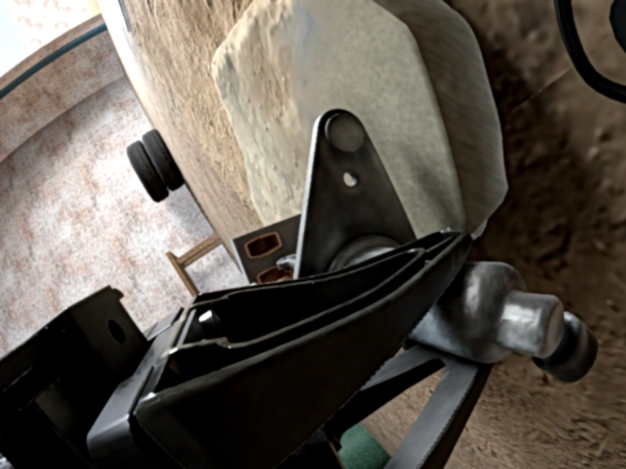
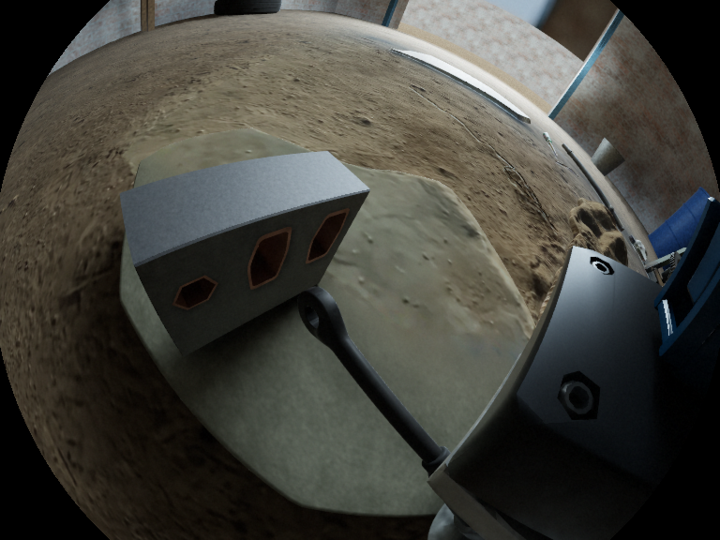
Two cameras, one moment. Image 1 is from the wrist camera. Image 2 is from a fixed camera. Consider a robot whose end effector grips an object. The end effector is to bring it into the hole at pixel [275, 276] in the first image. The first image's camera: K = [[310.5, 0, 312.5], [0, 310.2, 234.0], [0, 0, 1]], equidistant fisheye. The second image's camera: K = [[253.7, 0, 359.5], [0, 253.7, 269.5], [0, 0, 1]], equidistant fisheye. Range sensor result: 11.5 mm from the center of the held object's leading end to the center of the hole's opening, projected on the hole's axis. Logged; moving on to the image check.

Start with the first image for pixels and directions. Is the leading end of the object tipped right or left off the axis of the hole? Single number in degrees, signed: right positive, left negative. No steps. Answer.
-3
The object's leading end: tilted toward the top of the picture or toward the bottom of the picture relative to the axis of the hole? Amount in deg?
1 degree up
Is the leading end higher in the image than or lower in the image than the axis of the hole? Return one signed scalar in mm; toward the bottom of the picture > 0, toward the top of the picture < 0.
-12.2
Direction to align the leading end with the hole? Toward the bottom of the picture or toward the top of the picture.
Down
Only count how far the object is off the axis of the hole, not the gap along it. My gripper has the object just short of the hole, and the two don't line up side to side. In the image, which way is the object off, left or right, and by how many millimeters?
Right, 5.4 mm
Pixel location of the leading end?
(285, 260)
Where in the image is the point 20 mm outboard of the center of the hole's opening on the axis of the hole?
(281, 278)
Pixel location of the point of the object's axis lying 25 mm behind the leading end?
(297, 262)
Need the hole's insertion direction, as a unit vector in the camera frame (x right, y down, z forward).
[-0.33, 0.05, 0.94]
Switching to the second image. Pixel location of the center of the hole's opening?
(267, 261)
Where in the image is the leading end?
(304, 292)
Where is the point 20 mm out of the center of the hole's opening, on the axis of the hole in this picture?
(304, 310)
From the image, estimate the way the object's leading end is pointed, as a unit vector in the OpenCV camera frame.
[-0.60, -0.77, 0.22]
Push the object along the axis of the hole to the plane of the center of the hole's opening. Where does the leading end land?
(285, 268)
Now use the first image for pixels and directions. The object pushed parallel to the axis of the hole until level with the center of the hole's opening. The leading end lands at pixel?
(282, 260)
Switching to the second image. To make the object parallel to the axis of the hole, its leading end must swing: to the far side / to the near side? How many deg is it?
1 degree to the far side
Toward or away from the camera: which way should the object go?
Toward the camera
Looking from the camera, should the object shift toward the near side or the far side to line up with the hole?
Near side
